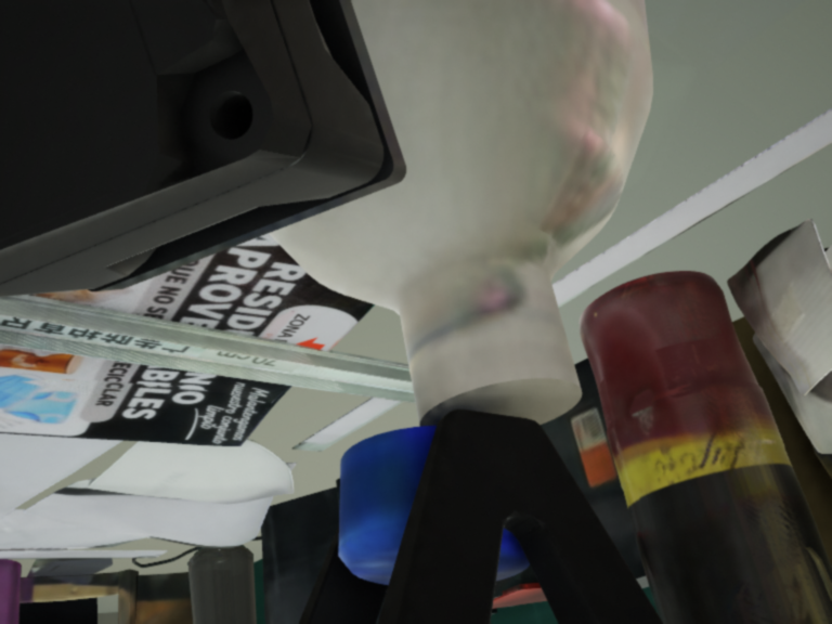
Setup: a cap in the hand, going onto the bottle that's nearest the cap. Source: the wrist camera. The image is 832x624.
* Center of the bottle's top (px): (500, 411)
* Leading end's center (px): (435, 463)
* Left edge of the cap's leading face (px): (342, 470)
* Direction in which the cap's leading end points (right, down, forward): [-0.03, -0.85, 0.52]
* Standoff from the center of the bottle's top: 4.5 mm
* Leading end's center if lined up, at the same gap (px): (507, 440)
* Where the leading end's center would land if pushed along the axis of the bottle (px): (430, 434)
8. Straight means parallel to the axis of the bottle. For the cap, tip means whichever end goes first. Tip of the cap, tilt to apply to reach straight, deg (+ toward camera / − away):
6°
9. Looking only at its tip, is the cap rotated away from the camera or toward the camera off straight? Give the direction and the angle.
Away from the camera, 6°
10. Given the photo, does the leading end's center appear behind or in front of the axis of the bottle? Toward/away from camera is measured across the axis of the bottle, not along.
Behind
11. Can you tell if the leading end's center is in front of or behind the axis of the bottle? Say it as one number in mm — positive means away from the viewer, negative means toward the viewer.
4.1
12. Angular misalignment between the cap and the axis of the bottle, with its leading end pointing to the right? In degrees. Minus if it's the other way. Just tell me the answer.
8
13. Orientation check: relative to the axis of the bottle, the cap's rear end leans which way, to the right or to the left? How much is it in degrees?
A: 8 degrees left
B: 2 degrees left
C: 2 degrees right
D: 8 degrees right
A
